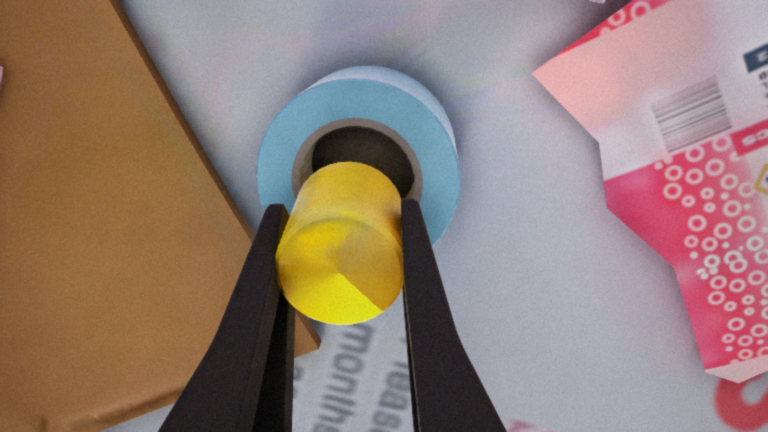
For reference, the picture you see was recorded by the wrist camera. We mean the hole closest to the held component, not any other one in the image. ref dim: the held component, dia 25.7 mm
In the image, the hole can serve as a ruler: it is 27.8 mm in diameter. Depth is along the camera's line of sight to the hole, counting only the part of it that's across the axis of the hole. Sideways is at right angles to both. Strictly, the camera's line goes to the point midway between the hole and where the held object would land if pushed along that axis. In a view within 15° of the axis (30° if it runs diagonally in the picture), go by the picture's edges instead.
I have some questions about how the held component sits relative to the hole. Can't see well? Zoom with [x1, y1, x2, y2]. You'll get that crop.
[230, 40, 530, 340]
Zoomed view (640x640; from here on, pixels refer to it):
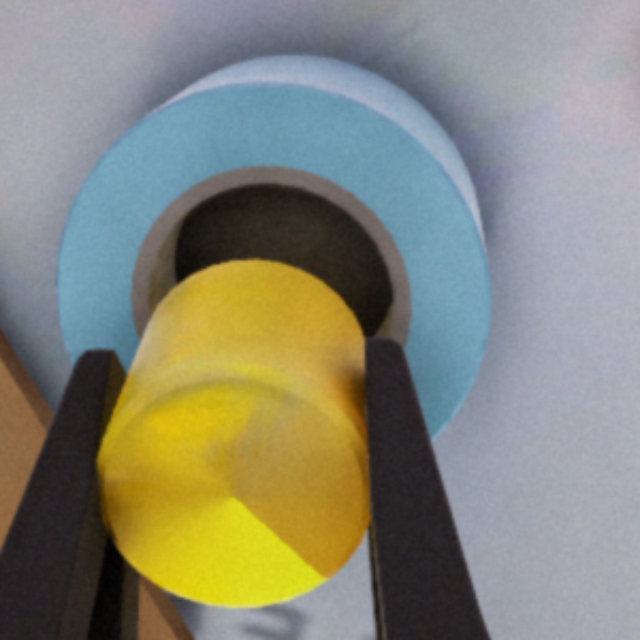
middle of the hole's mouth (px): x=270, y=306
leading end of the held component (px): x=254, y=368
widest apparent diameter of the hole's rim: 247 px
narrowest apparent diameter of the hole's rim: 233 px
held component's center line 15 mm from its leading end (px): x=245, y=427
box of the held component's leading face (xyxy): [141, 260, 368, 468]
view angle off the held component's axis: 24 degrees
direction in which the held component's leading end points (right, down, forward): [0.01, -0.41, 0.91]
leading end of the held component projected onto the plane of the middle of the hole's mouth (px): x=257, y=360
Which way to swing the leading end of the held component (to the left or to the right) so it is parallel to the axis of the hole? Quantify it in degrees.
5 degrees right
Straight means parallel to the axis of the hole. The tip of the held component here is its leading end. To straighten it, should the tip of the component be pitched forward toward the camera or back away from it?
The tip should be pitched back away from the camera.
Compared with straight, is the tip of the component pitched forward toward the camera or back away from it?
The tip is pitched forward toward the camera.
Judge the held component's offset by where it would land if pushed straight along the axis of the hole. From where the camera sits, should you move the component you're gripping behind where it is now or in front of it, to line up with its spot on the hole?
In front
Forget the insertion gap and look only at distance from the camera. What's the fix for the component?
Move it toward the camera.
